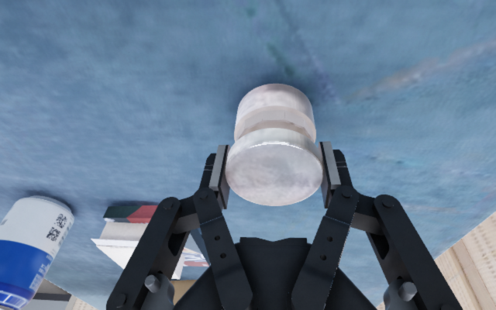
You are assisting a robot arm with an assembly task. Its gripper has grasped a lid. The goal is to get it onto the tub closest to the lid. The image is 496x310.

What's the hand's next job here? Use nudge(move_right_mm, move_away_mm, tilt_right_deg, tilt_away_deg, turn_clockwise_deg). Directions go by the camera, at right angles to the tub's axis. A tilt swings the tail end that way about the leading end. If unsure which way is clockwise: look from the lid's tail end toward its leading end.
nudge(0.7, 2.4, 0, 3, 0)
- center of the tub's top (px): (274, 148)
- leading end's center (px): (273, 163)
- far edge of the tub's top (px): (274, 173)
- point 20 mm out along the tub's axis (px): (274, 172)
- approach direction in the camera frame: [0.06, -0.74, 0.67]
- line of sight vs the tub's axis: 47 degrees
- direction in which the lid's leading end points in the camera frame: [0.07, -0.70, 0.71]
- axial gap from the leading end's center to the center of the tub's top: 14.6 mm
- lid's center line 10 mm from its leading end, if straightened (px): (273, 175)
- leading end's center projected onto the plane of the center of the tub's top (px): (273, 146)
